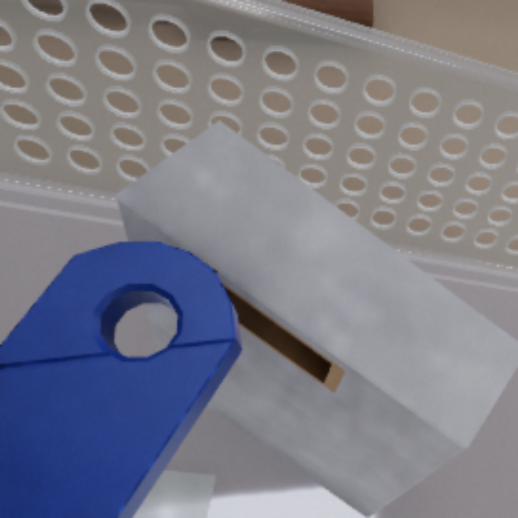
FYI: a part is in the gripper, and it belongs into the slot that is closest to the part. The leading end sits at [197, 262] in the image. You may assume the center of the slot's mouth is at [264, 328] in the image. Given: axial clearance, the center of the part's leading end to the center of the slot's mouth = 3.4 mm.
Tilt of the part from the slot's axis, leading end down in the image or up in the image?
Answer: up
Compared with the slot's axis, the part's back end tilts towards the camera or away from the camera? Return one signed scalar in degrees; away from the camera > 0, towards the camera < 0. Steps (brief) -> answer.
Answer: If it were straight, the part would be seen about 69° from end-on
It's seen about 79° from end-on
Its back end leans 79 - 69 = 10° away from the camera, so its leading end points towards the camera
So: 10
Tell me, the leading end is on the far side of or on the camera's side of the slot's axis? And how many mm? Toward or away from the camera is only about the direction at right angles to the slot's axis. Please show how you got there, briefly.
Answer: Leading end at [197, 262], slot at [264, 328]
Gap along the axis ≈ 3.4 mm
Pushed straight in, it lands at [214, 248]
Its miss has a component of 26.2 px towards the camera
Scale that way ≈ 2.3 px/mm
Offset = 26.2 / 2.3 = 11.4 mm
So: 11.4 mm to the camera's side
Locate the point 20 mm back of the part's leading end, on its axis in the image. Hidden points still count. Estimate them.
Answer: [106, 376]
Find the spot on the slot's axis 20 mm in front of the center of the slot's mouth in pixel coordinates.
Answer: [177, 418]
